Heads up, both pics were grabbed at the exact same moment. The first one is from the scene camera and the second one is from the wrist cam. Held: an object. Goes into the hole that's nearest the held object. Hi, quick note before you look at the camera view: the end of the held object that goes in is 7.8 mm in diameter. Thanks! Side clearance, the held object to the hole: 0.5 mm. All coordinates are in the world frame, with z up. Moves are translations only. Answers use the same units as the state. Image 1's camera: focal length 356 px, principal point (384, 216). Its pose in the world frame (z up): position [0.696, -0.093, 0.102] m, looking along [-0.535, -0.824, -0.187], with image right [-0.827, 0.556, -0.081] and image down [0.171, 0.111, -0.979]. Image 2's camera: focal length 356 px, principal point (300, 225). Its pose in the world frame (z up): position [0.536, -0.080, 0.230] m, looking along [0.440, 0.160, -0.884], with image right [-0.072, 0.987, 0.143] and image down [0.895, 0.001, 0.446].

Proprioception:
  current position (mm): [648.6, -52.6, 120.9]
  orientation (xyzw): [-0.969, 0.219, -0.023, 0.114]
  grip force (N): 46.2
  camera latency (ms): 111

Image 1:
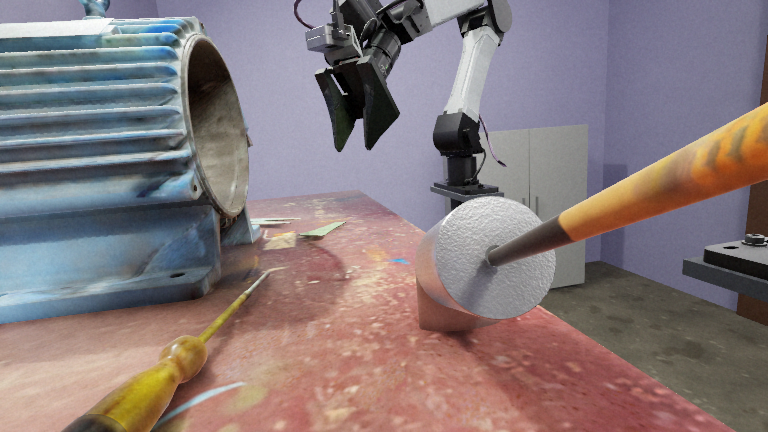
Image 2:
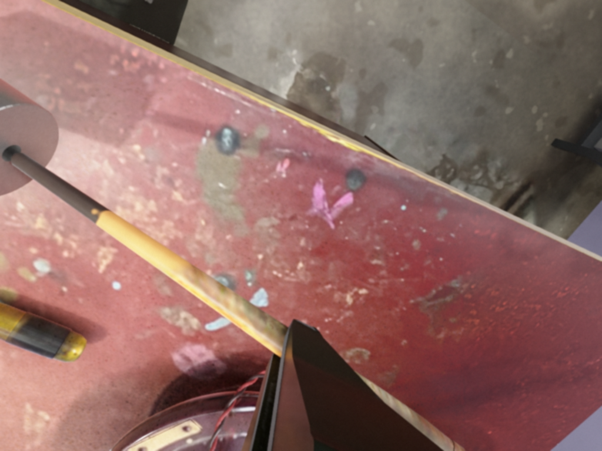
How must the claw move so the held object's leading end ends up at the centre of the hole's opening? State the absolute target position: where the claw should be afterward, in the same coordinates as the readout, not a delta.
[646.7, -53.3, 121.6]
